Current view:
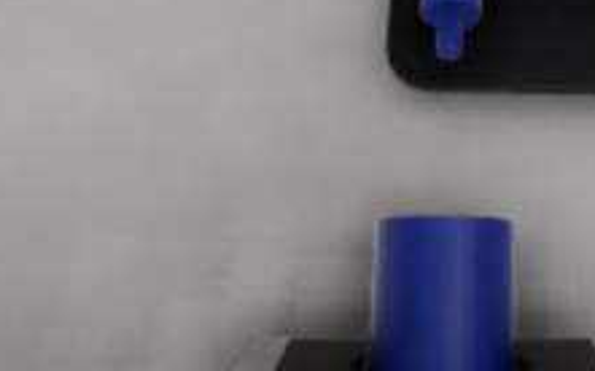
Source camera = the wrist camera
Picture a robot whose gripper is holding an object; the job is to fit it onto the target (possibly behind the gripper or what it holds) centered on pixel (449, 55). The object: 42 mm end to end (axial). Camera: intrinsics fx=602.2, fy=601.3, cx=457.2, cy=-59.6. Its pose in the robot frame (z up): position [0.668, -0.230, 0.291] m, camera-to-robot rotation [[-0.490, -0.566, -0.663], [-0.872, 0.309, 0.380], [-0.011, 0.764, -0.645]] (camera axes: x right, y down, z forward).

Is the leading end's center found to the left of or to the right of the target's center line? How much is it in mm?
0 mm
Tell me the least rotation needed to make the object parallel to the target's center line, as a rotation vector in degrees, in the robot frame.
[5, 9, 0]
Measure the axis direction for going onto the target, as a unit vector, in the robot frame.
[0.00, 0.00, -1.00]
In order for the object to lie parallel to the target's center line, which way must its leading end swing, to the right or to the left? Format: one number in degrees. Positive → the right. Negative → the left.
0.5
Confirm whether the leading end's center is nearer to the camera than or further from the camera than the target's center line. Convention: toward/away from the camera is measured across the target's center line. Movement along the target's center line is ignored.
Nearer
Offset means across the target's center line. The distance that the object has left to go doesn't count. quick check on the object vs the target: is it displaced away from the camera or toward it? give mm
toward the camera, 2 mm
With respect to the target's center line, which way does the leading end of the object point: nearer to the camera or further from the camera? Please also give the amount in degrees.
Nearer, 9.9°
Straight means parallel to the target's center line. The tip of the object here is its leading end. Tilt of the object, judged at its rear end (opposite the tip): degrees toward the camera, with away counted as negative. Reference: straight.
-9.9°
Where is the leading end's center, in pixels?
[444, 222]
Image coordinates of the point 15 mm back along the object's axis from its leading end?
[442, 354]
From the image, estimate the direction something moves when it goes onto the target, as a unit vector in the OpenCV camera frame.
[0.01, -0.76, 0.65]
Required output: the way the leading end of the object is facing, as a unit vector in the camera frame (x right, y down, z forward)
[0.01, -0.86, 0.50]
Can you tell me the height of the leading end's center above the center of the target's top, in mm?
27 mm
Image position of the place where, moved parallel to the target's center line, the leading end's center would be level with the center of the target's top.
[448, 50]
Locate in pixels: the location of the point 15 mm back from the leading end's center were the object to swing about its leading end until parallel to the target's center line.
[441, 353]
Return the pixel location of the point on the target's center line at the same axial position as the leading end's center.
[445, 226]
